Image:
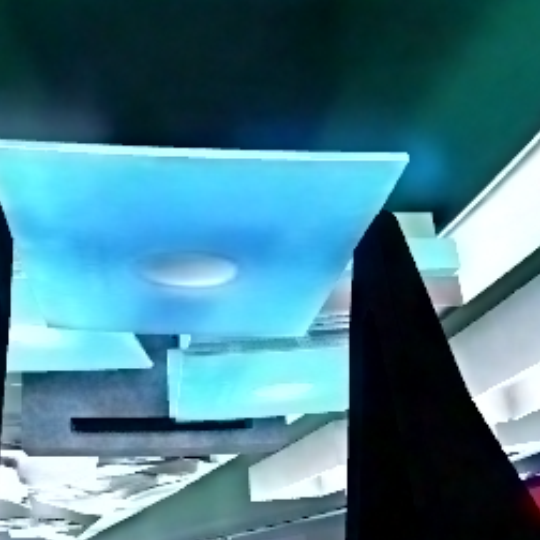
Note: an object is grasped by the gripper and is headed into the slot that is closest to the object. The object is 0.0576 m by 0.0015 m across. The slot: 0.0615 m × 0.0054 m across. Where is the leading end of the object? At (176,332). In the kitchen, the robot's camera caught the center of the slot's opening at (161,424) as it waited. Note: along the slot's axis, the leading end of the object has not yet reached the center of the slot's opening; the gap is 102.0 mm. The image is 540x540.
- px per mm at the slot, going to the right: 3.0
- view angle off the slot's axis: 10°
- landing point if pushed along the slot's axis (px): (157,415)
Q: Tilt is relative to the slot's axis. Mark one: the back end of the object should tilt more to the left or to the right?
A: right
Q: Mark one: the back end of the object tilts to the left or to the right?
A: left
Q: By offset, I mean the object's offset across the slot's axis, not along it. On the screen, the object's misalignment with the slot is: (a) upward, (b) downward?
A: (a) upward
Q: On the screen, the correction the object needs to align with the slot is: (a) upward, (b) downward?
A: (b) downward
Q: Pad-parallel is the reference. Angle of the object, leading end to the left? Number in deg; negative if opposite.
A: -1
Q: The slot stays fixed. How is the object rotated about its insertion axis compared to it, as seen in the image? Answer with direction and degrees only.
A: clockwise 4 degrees
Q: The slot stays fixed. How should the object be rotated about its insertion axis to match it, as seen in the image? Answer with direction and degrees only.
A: counterclockwise 4 degrees
